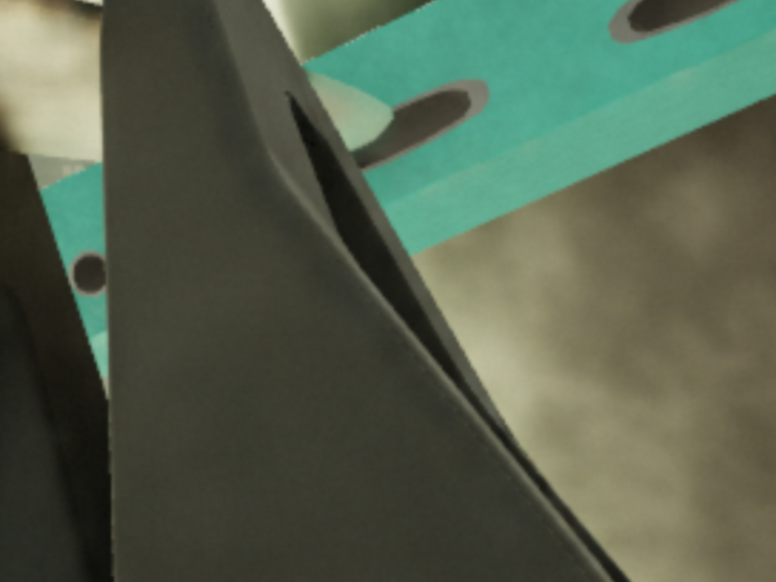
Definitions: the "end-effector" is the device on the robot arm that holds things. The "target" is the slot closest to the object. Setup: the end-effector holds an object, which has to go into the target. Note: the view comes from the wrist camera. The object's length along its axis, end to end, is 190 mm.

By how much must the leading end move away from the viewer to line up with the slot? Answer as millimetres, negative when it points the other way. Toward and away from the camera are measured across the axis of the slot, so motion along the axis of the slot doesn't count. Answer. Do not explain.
-0.3
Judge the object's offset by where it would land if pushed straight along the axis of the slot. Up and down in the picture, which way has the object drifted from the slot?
Down
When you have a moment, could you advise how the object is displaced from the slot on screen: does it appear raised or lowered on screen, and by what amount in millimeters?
Lowered, 1.8 mm
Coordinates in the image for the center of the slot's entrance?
[389, 135]
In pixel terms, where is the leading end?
[347, 146]
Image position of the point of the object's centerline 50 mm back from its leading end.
[116, 88]
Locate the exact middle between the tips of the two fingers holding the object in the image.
[63, 18]
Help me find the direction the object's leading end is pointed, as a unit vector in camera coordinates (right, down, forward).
[0.33, 0.05, 0.94]
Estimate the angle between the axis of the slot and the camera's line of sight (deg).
17 degrees
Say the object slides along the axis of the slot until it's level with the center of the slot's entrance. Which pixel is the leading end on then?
[381, 154]
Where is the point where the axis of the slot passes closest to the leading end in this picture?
[355, 126]
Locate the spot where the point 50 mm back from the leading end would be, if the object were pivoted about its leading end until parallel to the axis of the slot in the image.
[113, 92]
